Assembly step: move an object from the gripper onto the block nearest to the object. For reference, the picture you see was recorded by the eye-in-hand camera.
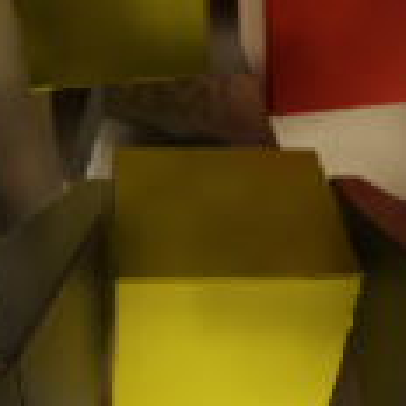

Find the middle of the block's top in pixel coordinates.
(170, 209)

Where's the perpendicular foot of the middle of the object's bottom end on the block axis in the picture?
(175, 251)

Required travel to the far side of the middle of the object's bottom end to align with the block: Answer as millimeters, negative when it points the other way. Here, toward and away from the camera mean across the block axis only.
3.8

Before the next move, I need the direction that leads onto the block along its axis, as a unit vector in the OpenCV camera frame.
[-0.07, -0.48, 0.87]

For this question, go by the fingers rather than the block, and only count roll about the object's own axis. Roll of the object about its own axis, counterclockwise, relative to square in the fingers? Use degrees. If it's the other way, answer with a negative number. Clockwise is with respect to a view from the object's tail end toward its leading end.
-3

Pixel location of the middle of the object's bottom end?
(207, 227)

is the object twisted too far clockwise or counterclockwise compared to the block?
counterclockwise

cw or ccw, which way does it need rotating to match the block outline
cw

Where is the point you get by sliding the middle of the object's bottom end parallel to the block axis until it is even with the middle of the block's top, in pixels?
(200, 185)

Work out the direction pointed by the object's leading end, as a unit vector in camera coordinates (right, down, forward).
[-0.08, -0.50, 0.86]

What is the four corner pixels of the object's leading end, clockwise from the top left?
(112, 145), (316, 146), (287, 295), (108, 297)

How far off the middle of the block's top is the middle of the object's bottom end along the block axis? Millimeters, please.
11.0 mm

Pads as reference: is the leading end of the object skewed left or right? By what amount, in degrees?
left, 3 deg

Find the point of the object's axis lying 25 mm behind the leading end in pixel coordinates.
(229, 351)

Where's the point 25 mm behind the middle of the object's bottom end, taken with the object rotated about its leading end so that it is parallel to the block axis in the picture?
(227, 347)
